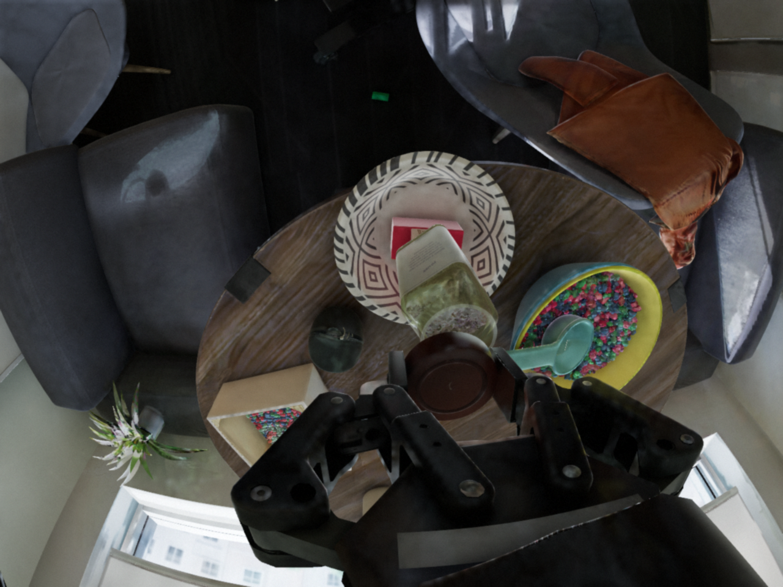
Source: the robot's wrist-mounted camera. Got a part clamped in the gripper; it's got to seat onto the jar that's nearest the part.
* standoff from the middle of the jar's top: 10.6 mm
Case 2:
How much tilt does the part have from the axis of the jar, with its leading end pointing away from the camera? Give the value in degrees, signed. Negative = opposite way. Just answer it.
1
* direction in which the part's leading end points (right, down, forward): [-0.04, -0.46, 0.89]
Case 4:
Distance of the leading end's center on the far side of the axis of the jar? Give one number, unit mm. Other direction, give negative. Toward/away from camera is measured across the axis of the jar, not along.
8.8
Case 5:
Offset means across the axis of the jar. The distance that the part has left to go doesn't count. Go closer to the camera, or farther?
Closer.
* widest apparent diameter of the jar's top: 78 px
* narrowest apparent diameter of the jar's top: 62 px
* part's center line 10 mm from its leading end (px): (450, 384)
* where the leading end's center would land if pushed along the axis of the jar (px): (443, 357)
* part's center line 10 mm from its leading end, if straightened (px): (450, 384)
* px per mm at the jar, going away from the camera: 1.6
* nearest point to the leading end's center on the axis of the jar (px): (463, 351)
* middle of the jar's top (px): (459, 338)
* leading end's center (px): (447, 370)
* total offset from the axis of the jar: 13.2 mm
